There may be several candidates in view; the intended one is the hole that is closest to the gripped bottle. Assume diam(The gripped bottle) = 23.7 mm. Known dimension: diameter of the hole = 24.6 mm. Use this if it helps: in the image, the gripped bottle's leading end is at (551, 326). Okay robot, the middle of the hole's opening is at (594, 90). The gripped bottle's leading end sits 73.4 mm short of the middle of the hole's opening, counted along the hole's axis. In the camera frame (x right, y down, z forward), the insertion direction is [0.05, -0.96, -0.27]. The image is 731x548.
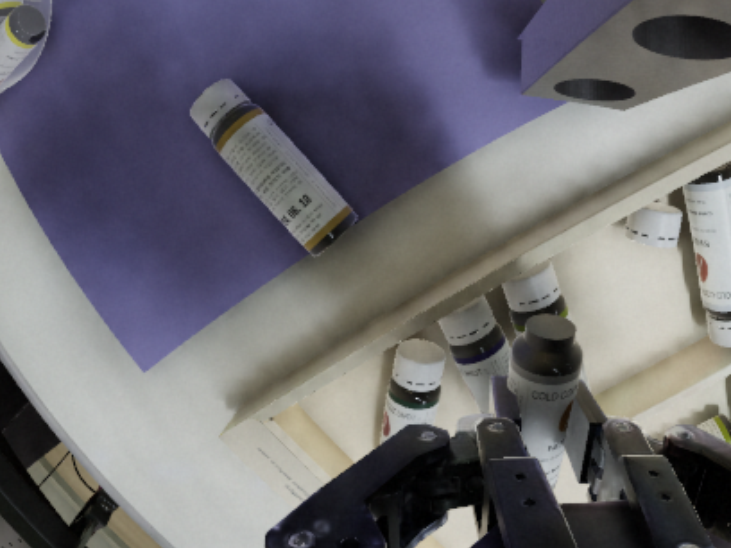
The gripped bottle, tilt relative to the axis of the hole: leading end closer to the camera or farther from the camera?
Closer
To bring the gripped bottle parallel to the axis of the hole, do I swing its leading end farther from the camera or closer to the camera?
Farther
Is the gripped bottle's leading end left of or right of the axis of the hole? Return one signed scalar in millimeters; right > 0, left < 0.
-8.6
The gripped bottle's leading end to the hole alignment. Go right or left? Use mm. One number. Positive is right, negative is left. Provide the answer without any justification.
8.6
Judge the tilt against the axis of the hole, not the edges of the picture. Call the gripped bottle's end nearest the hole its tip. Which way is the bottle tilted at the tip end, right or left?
Right
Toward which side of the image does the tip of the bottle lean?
Right
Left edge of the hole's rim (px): (553, 88)
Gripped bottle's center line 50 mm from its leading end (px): (533, 443)
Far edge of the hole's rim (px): (593, 100)
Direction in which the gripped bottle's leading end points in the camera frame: [0.03, -0.85, -0.53]
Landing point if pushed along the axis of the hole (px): (566, 89)
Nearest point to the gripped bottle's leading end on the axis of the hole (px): (578, 329)
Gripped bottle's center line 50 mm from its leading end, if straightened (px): (535, 467)
